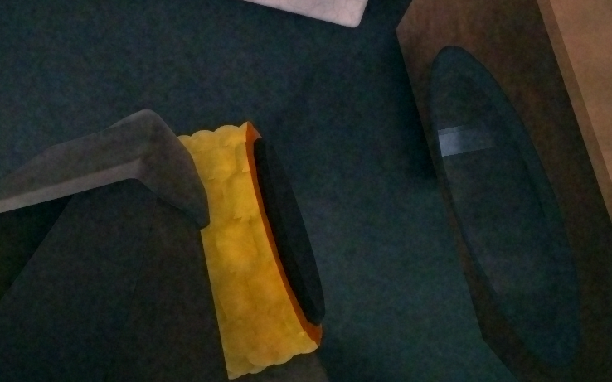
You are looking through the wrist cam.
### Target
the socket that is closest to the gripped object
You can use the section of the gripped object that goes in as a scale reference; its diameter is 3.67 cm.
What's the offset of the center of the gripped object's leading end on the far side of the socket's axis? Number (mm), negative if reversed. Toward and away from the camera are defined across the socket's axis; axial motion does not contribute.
-6

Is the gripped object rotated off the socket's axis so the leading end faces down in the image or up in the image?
Up

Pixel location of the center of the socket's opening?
(483, 193)

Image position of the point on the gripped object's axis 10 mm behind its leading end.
(234, 240)

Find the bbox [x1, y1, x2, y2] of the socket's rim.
[436, 71, 557, 333]

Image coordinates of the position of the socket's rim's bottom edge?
(529, 331)

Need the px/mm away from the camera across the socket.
2.1

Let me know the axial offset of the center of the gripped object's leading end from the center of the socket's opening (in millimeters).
27 mm

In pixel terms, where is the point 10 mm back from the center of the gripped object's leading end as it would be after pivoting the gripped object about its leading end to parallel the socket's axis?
(232, 233)

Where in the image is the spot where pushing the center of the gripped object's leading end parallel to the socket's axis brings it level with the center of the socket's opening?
(496, 191)
